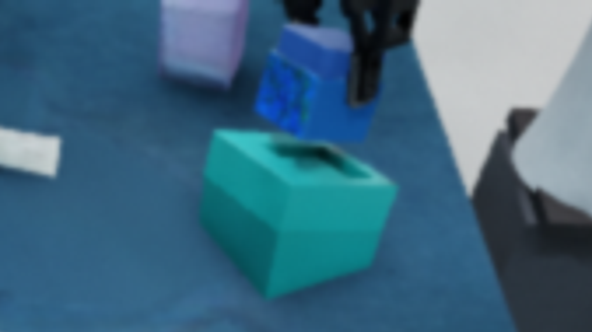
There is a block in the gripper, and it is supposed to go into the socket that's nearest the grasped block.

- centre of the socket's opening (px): (316, 160)
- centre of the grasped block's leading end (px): (308, 125)
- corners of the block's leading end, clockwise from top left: (252, 109), (315, 111), (366, 142), (301, 141)
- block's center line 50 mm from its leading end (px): (330, 55)
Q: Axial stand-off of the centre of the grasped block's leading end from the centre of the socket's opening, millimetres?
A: Unclear at this size: roughly 0 to 57 mm. A closer look would help.
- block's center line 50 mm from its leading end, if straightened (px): (330, 54)
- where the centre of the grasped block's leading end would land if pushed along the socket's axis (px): (302, 148)
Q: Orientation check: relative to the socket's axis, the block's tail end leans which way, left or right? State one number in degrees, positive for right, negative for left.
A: 0
